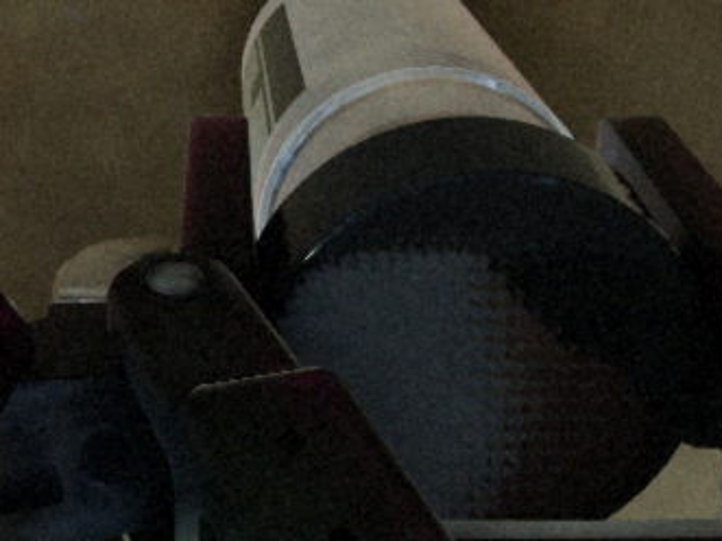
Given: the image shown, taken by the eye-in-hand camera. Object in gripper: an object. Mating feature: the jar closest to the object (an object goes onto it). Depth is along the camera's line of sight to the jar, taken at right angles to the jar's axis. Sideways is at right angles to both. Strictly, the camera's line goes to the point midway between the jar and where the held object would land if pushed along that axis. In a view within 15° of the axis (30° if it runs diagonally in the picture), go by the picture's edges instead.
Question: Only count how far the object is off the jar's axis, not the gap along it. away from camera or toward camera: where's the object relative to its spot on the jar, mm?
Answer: toward camera, 3 mm
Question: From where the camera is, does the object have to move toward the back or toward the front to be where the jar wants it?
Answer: back
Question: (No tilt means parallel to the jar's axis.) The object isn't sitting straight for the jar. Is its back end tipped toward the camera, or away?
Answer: Away
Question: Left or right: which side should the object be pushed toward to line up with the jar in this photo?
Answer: right
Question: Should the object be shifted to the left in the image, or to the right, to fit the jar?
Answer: It should be shifted to the right.
